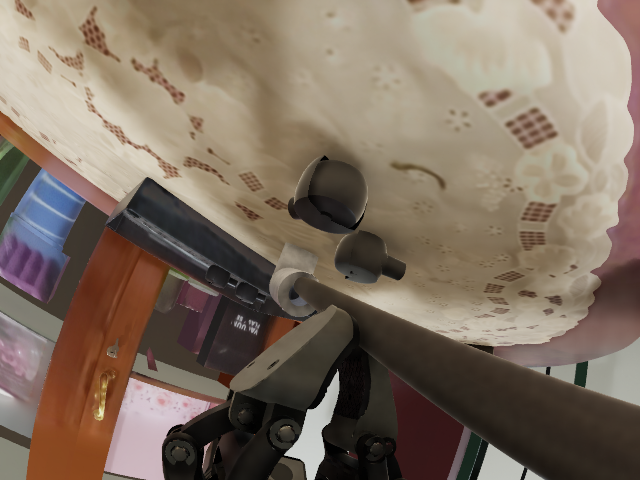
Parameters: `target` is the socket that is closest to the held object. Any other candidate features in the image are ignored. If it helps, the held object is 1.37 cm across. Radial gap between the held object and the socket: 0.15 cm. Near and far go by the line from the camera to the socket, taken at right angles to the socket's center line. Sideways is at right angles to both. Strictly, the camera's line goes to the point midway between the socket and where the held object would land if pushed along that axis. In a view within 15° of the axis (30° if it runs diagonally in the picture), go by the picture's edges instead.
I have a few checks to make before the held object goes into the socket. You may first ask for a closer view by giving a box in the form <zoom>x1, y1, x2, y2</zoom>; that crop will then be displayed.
<zoom>250, 250, 350, 350</zoom>
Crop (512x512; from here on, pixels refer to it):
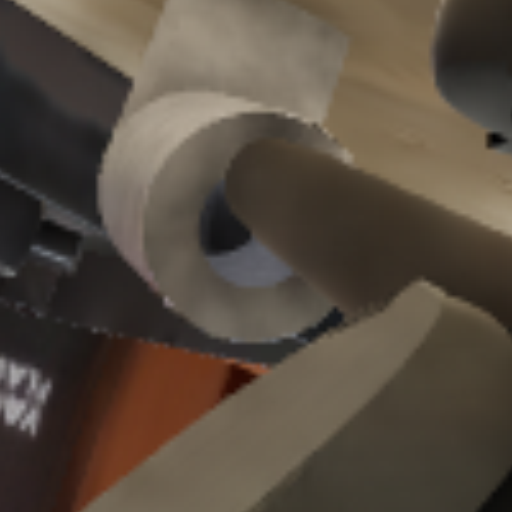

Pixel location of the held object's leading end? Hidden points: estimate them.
(269, 184)

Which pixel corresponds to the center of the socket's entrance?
(258, 227)

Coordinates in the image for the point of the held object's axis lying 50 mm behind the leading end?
(360, 241)

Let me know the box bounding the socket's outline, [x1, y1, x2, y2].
[198, 167, 316, 286]

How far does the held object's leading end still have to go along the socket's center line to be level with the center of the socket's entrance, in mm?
Can't tell exactly from this far: about 0 to 15 mm. A closer look would settle it.

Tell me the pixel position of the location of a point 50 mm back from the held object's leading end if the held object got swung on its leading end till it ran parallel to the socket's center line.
(385, 239)

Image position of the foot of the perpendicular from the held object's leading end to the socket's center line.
(261, 229)

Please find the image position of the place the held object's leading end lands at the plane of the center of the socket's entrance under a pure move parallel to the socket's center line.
(266, 182)

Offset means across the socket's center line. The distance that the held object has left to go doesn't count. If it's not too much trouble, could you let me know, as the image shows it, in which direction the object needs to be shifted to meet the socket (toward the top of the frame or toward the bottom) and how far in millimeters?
Toward the bottom of the frame, 6.0 mm

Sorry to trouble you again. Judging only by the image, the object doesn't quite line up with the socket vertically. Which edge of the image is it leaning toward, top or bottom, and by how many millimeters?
Top, 6.0 mm

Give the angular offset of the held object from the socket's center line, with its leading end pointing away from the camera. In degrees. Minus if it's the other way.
3

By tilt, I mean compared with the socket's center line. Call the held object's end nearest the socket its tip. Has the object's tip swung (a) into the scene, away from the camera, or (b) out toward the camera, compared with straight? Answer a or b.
a

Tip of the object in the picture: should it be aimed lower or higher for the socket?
lower

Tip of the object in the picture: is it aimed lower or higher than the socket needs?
higher
